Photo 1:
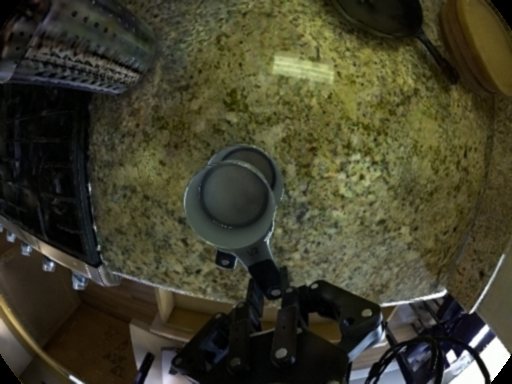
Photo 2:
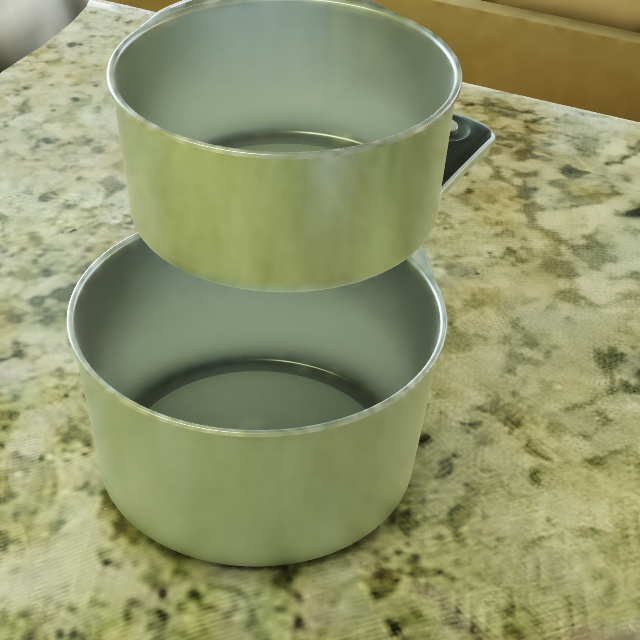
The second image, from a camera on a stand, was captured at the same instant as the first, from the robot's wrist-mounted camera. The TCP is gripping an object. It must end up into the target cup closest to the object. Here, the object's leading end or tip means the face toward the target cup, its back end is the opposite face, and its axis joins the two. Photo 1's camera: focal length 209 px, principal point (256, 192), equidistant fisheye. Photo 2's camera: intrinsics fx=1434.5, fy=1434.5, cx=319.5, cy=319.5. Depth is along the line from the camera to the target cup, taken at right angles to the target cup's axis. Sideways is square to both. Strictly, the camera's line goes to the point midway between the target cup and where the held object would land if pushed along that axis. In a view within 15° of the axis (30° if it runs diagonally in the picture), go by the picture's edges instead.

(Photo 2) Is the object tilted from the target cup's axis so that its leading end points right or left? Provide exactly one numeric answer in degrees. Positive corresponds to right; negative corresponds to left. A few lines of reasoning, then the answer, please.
Leading end at (284, 209)
30 mm back along its center line: (284, 85)
If it were straight, that would be at (286, 86)
The difference has a component of 1.9 px left
At about 4.85 px/mm, that's 1.9 / 4.85 = 0.4 mm
Its back end leans asin(0.4 / 30) = 1° that way, so its leading end points right
Answer: 1
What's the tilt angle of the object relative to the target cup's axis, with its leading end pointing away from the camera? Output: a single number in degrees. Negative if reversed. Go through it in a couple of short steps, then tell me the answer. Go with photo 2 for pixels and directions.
If it were straight, the object would be seen about 58° from end-on
It's seen about 58° from end-on
Its back end leans 58 - 58 = 0°
Answer: 0
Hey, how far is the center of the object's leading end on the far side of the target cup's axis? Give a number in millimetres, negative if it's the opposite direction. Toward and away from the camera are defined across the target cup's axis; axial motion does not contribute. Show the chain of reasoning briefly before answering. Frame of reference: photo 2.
Photo 2: leading end at (284, 209), target cup at (258, 308)
Photo 1: leading end at (233, 195), target cup at (241, 186)
Let g be the gap along the axis, d the offset away from photo 2's camera, and s the offset to the right in photo 2
s ≈ 5.6 mm
In photo 2 it looks 21.8 mm out along the axis: 0.81 g + 0.59 d - 0.01 s = 21.8
In photo 1 it looks -3.8 mm across the axis (right is positive): 0.66 d - 0.75 s = -3.8
Solving: g = 26.5 mm, d = 0.6 mm
Answer: 0.6
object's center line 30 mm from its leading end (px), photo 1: (228, 207)
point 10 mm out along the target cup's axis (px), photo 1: (240, 188)
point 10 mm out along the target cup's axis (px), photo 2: (258, 272)
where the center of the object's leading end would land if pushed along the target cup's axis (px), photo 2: (282, 307)
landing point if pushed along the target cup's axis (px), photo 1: (236, 188)
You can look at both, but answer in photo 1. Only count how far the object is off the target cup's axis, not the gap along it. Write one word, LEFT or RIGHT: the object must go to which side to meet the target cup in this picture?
RIGHT
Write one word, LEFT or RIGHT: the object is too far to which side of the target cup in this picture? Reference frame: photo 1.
LEFT
